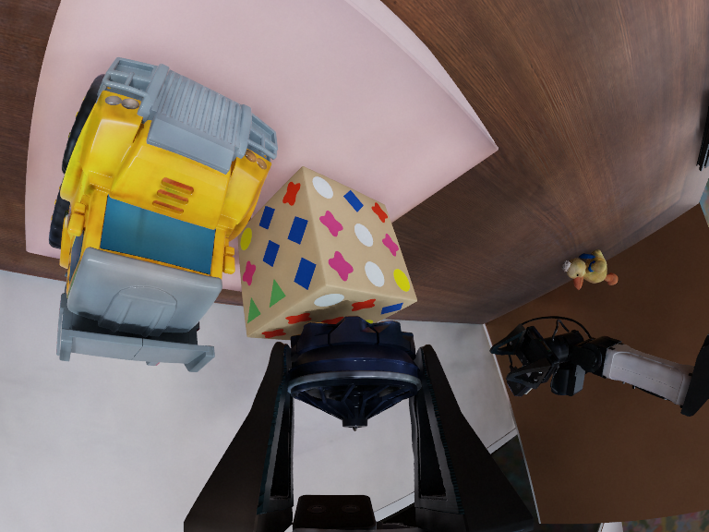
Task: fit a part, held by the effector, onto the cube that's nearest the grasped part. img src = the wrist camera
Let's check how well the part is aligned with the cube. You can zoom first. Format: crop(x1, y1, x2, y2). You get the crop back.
crop(180, 152, 560, 532)
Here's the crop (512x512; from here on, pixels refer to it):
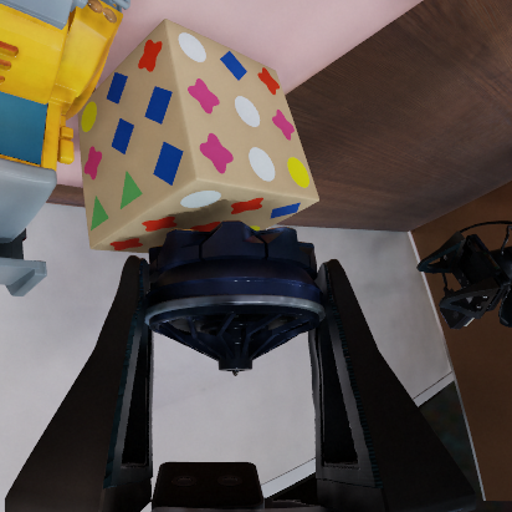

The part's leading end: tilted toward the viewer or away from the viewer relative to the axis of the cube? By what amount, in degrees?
away, 6°

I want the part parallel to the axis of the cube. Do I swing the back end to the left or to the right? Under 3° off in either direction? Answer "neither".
right

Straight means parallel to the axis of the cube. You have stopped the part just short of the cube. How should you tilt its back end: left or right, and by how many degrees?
Right, 11°

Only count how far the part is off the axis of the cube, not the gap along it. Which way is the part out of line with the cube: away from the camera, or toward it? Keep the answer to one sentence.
It is out of line toward the camera.
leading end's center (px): [231, 248]
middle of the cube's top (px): [206, 229]
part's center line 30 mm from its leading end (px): [233, 347]
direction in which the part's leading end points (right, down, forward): [-0.02, -0.85, 0.52]
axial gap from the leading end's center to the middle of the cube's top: 10.0 mm
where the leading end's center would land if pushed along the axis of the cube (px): [224, 218]
